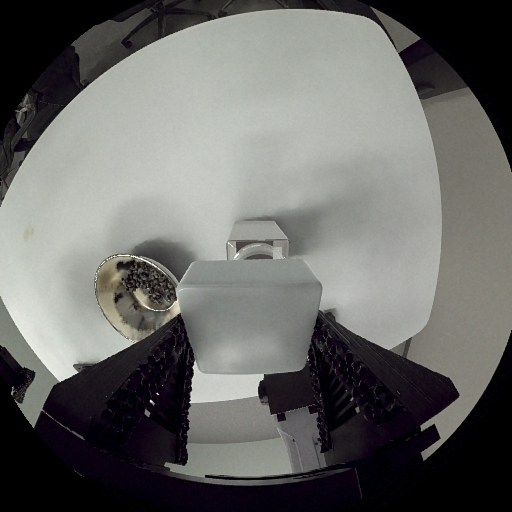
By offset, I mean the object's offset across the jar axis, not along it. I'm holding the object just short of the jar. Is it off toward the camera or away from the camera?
It's off toward the camera.
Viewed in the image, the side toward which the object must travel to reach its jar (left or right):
Right
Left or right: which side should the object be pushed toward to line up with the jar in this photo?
right
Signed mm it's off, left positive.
9 mm
